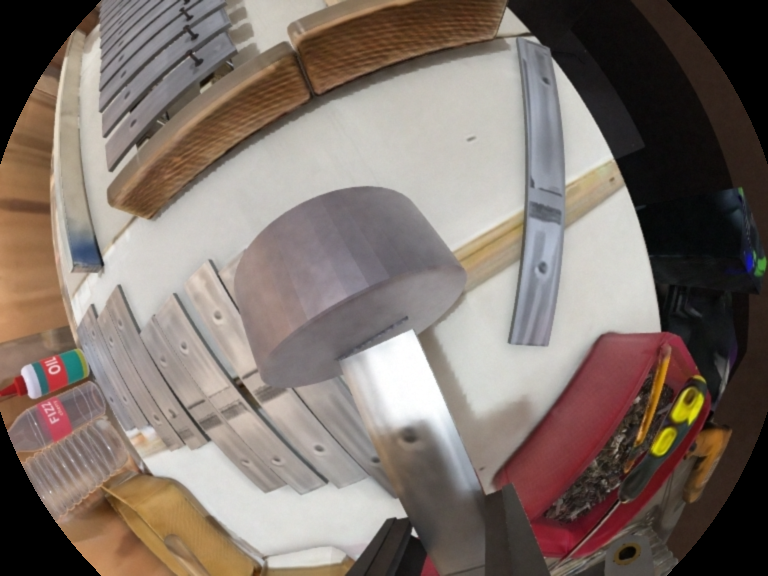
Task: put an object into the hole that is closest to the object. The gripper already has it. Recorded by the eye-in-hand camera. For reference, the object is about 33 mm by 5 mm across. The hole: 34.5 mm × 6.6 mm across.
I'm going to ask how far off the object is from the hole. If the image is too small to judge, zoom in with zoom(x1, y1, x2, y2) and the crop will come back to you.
zoom(250, 226, 600, 576)
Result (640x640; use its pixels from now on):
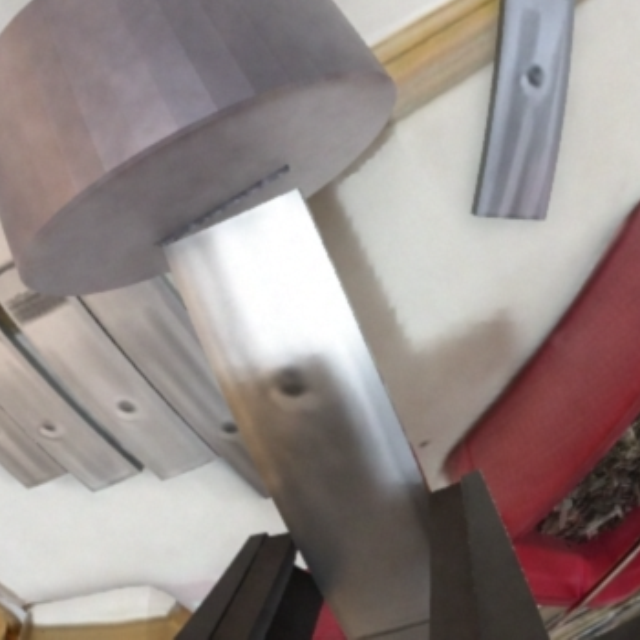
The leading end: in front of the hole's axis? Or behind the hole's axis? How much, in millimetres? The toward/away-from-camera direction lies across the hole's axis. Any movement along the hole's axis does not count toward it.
behind, 0.6 mm
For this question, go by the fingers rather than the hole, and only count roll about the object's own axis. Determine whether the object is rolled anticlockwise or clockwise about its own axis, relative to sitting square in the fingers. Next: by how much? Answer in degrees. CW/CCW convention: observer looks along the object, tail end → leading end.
clockwise, 5.2°
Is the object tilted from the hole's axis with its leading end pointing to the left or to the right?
right
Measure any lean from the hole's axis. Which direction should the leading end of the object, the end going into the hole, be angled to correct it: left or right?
left
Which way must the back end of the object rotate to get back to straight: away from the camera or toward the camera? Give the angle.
Toward the camera, 6.3°
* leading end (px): (230, 219)
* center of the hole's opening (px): (221, 207)
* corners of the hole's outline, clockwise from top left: (151, 244), (287, 163), (292, 169), (163, 246)
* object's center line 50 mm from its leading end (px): (319, 425)
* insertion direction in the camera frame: [-0.47, -0.80, 0.38]
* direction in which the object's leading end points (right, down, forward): [-0.38, -0.88, 0.29]
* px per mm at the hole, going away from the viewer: 1.1
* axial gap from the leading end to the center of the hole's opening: 3.1 mm
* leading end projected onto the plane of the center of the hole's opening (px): (223, 207)
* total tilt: 8.7°
